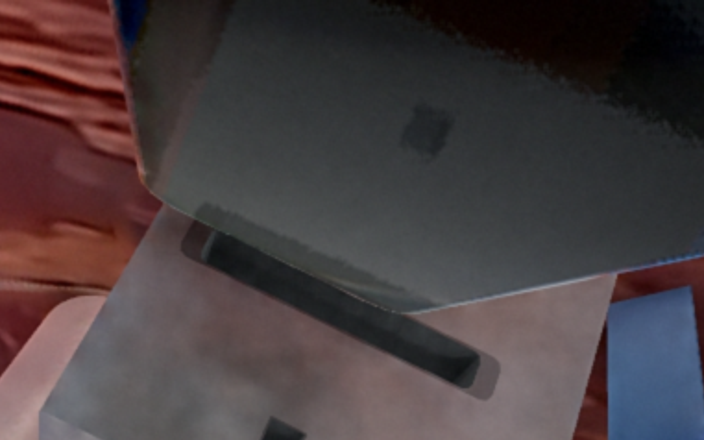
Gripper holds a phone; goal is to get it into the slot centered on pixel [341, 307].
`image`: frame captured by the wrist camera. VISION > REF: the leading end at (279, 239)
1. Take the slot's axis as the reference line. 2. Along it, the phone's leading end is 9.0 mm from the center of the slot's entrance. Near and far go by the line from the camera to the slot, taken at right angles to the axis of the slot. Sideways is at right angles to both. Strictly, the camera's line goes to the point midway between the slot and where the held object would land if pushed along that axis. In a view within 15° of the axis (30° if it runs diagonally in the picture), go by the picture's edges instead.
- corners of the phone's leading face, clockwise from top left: (174, 165), (399, 275), (382, 311), (157, 201)
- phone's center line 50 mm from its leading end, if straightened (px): (360, 58)
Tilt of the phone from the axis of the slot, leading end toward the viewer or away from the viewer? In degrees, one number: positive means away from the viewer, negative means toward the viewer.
+24
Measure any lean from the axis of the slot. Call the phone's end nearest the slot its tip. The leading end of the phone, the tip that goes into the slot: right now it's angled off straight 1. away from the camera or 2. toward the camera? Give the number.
1
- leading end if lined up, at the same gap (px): (355, 285)
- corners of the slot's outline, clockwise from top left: (216, 224), (483, 354), (470, 392), (197, 258)
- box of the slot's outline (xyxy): [197, 224, 483, 392]
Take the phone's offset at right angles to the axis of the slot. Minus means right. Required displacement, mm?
-19 mm
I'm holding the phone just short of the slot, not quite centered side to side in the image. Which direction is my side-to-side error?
Leftward.
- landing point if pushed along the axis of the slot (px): (269, 262)
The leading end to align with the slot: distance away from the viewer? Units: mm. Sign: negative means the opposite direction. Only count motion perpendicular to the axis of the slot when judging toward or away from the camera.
-2
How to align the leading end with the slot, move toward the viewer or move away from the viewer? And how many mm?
toward, 2 mm
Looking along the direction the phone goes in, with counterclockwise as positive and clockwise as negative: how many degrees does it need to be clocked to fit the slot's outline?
-2°
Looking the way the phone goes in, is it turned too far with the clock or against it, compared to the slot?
Against it
